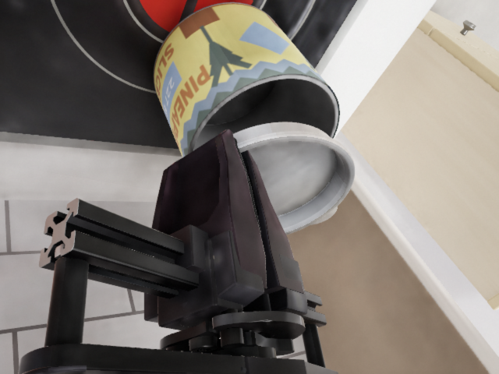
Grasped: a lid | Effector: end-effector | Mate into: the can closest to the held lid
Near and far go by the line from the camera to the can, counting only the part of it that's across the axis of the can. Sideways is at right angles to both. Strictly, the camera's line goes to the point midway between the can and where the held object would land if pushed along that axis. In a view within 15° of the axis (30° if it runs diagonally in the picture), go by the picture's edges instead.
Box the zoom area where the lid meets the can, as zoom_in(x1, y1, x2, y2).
zoom_in(130, 30, 410, 310)
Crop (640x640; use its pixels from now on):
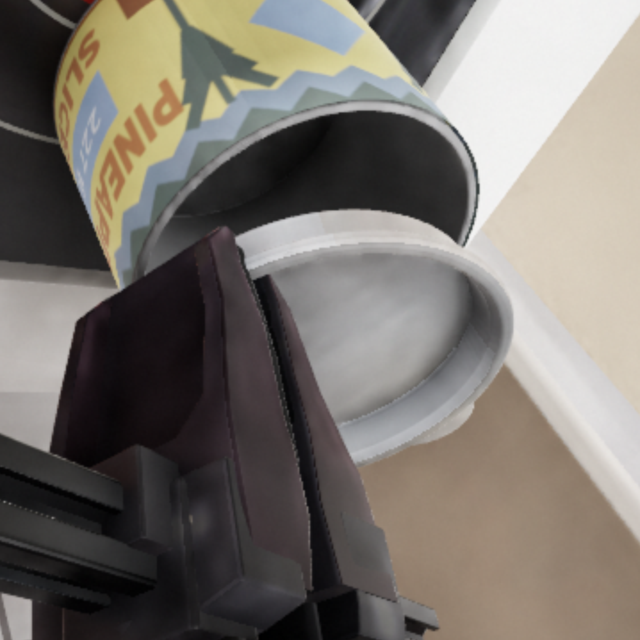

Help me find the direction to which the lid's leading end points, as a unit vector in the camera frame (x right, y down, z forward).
[-0.21, -0.79, 0.58]

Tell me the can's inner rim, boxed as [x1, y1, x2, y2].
[144, 112, 468, 381]

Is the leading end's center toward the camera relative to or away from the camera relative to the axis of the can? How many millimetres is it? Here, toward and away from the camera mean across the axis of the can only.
5 mm away

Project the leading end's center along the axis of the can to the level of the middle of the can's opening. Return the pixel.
(287, 299)

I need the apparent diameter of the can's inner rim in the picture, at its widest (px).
355

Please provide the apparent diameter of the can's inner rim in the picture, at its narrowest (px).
227

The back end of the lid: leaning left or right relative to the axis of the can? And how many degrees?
10.0° left

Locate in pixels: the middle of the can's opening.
(312, 263)

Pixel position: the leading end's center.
(307, 335)

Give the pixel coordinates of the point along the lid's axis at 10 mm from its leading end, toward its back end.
(322, 383)

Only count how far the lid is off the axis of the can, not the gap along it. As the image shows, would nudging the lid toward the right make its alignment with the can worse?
No

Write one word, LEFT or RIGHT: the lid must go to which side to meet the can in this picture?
RIGHT
